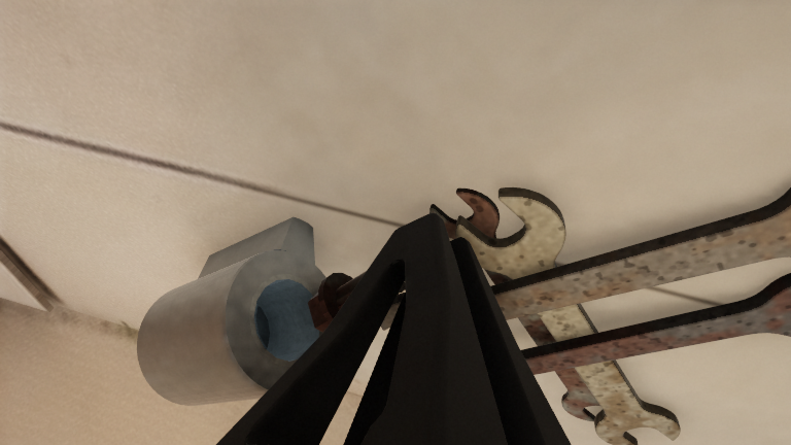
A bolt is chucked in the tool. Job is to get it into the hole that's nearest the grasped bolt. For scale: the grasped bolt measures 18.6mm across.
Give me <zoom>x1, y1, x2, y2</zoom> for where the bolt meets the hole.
<zoom>250, 230, 430, 410</zoom>
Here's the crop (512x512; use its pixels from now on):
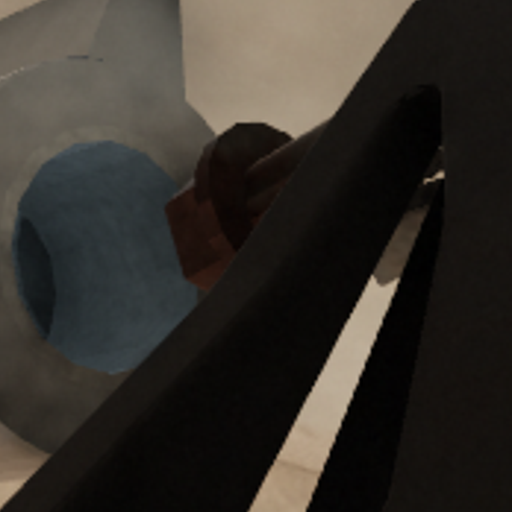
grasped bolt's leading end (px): x=220, y=241
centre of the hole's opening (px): x=111, y=253
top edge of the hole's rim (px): x=87, y=140
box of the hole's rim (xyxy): [10, 140, 201, 373]
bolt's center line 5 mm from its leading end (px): x=252, y=222
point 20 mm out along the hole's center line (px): x=251, y=217
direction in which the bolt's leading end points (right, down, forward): [-0.73, 0.48, 0.48]
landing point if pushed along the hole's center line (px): x=204, y=245
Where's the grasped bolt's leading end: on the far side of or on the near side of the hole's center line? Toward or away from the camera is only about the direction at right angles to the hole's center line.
far side
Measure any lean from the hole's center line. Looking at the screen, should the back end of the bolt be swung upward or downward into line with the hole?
downward
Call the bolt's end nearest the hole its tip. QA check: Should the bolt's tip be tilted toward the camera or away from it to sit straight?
The tip should be tilted 5° away from the camera.
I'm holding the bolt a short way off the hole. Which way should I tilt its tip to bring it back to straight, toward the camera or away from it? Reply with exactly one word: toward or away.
away
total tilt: 13°
